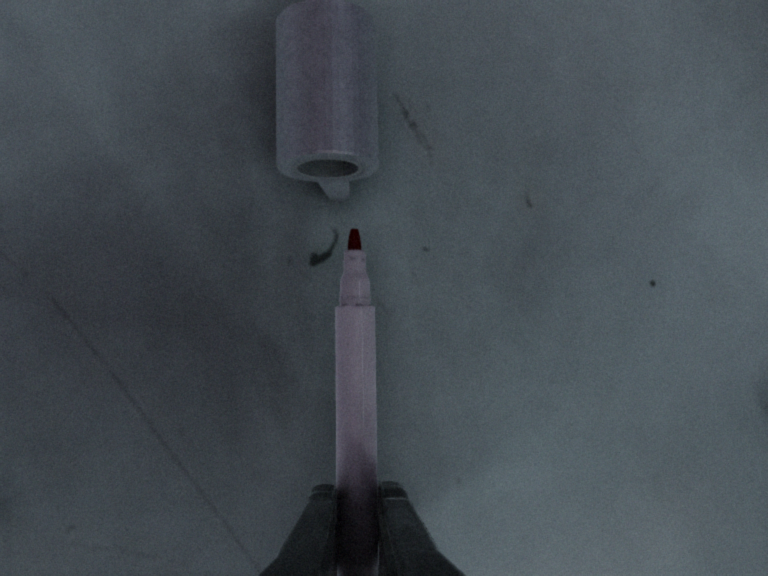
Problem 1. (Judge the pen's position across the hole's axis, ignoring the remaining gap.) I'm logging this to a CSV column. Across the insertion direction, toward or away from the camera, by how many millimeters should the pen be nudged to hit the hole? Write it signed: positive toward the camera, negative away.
-2

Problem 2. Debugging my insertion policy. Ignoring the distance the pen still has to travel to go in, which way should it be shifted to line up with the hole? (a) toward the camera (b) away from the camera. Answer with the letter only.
b

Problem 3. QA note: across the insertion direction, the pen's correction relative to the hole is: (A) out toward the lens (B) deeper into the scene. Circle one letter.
B

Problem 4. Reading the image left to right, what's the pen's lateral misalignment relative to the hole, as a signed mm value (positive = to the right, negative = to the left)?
+6 mm

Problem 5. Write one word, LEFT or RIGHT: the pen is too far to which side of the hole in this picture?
RIGHT

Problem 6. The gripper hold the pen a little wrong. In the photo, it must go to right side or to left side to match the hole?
Left side
